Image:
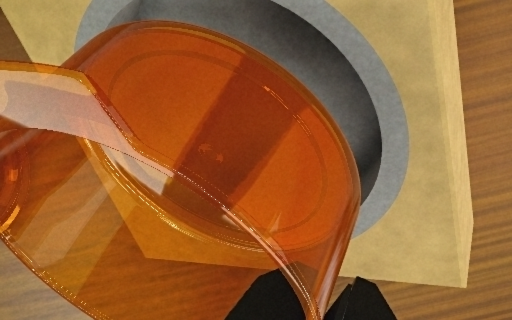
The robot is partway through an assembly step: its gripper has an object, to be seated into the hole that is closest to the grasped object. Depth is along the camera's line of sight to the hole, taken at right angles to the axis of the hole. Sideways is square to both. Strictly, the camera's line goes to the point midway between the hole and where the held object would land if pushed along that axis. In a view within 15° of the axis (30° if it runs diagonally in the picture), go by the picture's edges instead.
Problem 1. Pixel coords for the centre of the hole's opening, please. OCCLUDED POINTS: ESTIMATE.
[228, 130]

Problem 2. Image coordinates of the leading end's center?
[212, 152]

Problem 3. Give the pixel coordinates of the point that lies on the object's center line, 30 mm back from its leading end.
[153, 241]

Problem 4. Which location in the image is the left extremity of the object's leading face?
[82, 67]

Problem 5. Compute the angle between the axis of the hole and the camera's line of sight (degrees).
45°

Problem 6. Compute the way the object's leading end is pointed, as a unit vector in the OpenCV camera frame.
[0.39, -0.68, 0.62]

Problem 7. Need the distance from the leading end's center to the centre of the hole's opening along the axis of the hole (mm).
15.9 mm

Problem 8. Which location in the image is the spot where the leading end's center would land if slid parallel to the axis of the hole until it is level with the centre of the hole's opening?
[235, 117]

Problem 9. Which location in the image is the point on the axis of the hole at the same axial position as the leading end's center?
[205, 165]

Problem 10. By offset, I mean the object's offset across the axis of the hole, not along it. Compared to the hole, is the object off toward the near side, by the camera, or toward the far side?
Toward the near side, 5.8 mm.

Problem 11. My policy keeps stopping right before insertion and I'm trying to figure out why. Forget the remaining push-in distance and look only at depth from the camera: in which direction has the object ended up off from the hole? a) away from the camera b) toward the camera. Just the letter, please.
b

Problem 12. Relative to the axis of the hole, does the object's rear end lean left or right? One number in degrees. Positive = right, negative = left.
0

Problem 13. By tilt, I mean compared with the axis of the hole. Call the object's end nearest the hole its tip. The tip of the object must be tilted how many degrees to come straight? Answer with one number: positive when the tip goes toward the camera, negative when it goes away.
-6°

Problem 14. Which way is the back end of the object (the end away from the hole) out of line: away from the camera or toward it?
Away from the camera
